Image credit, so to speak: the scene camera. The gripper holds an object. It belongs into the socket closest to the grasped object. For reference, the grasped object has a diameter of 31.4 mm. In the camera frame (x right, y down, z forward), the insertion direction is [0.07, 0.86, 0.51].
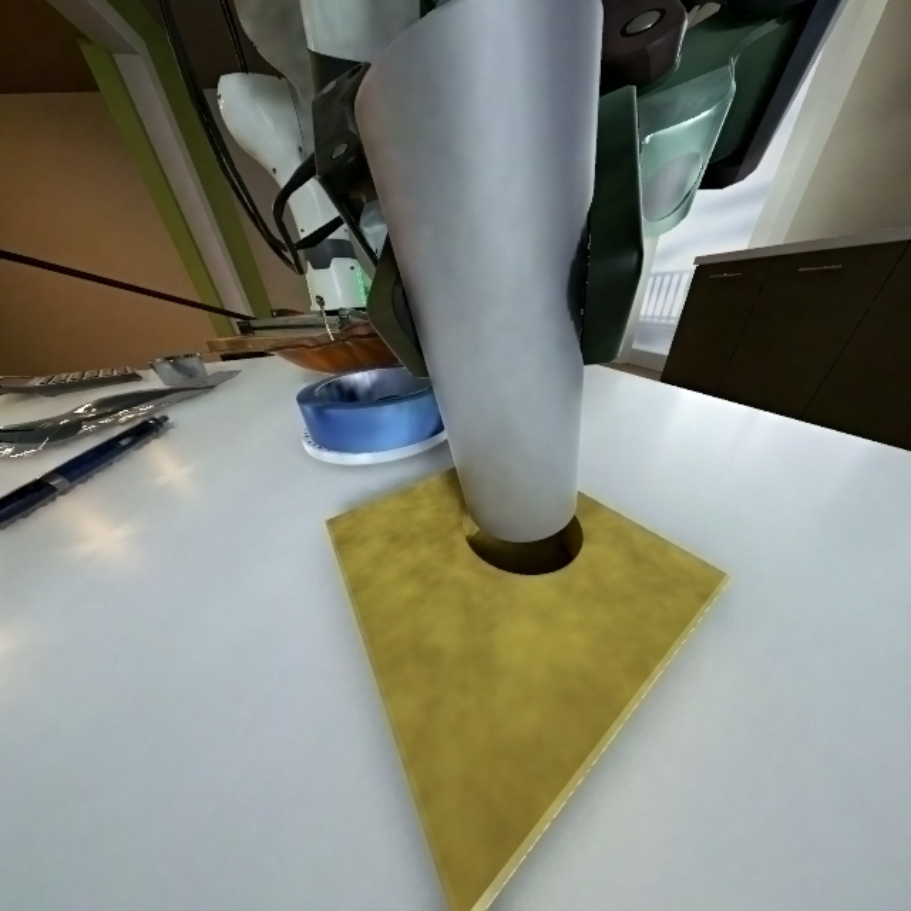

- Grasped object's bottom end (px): (519, 497)
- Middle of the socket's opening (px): (520, 523)
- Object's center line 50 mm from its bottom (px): (496, 314)
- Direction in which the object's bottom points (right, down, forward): [0.22, 0.79, 0.57]
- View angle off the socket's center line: 46°
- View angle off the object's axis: 44°
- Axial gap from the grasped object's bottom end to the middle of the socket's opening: 6 mm
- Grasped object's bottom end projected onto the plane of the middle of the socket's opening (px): (518, 511)
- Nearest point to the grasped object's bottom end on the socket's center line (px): (521, 509)

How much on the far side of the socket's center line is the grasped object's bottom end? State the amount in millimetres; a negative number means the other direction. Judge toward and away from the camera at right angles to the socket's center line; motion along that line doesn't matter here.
5

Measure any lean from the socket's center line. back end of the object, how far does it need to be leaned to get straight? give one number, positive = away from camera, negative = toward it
+7°

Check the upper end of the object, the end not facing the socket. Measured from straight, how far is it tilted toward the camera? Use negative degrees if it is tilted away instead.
7°

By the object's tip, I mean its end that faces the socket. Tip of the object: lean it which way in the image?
Left

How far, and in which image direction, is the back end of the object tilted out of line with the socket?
7° to the left
